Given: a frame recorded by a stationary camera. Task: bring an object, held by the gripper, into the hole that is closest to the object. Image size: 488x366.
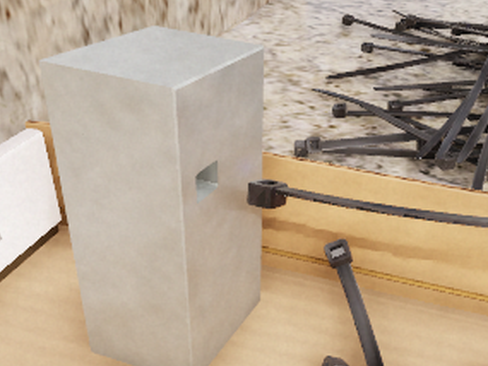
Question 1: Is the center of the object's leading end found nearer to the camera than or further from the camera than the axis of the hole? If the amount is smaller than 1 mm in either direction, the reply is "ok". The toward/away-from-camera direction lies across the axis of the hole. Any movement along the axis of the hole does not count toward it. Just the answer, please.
ok
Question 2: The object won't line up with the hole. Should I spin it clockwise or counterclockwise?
Spin it 14° counterclockwise.
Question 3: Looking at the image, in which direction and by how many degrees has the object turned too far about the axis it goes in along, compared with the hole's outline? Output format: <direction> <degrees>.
clockwise 14
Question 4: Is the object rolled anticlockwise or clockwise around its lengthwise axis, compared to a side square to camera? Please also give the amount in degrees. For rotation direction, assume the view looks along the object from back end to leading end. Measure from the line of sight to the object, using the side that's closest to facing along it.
13 deg anticlockwise
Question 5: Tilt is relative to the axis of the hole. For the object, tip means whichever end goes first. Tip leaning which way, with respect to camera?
Away from the camera.
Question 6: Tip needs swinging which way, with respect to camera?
Toward the camera.
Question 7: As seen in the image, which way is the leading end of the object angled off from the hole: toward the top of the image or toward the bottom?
bottom
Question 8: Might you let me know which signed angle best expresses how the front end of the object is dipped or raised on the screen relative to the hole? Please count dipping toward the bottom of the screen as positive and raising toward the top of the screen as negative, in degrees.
+5°
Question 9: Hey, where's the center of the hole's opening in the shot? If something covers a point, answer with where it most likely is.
x=207, y=181
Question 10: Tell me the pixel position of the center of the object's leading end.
x=252, y=190
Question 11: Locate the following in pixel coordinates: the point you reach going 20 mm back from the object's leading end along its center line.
x=334, y=201
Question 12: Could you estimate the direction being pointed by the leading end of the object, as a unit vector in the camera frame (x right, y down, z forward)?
[-0.94, -0.15, 0.29]
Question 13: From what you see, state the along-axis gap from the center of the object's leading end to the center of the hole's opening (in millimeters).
11
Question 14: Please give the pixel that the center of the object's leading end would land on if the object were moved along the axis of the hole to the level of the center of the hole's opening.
x=207, y=180
